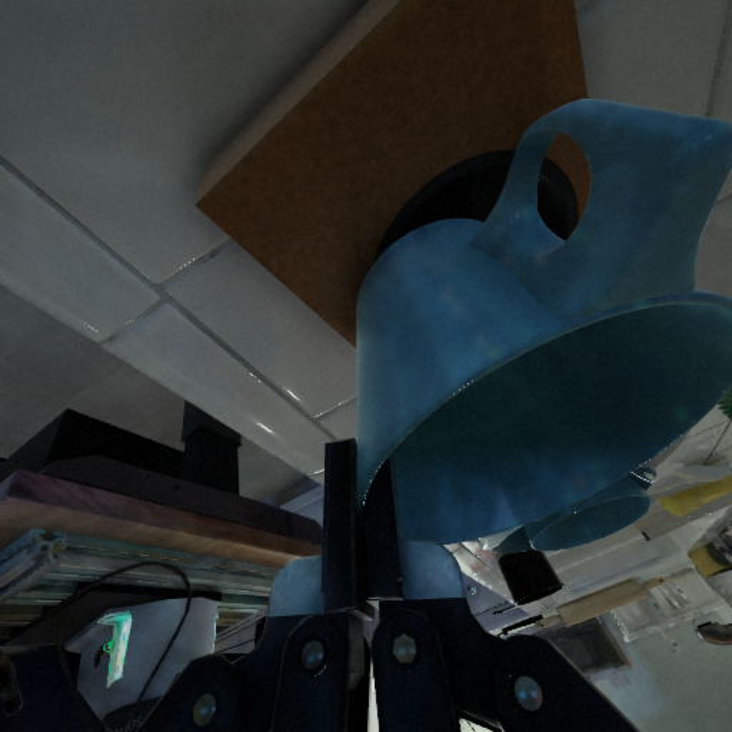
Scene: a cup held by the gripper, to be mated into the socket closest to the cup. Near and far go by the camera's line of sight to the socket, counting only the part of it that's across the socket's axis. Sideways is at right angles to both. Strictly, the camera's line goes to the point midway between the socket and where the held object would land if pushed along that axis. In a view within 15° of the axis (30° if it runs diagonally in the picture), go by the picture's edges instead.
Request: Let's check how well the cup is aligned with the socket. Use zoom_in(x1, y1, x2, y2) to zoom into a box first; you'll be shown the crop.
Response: zoom_in(220, 110, 650, 540)
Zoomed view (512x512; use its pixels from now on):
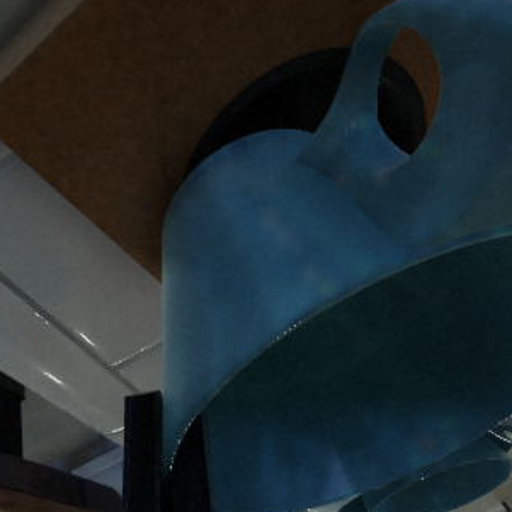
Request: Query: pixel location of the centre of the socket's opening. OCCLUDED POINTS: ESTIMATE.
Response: (303, 192)
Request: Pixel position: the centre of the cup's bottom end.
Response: (253, 221)
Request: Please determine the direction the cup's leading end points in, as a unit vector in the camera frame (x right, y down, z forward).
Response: [-0.26, -0.69, 0.68]
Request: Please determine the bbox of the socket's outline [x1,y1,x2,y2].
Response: [192, 66, 412, 280]
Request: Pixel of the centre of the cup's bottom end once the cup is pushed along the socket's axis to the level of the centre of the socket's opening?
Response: (252, 219)
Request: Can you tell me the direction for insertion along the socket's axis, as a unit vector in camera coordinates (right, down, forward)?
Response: [-0.25, -0.68, 0.69]
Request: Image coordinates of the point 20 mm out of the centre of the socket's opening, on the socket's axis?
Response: (335, 227)
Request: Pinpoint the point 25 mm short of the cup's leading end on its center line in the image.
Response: (288, 271)
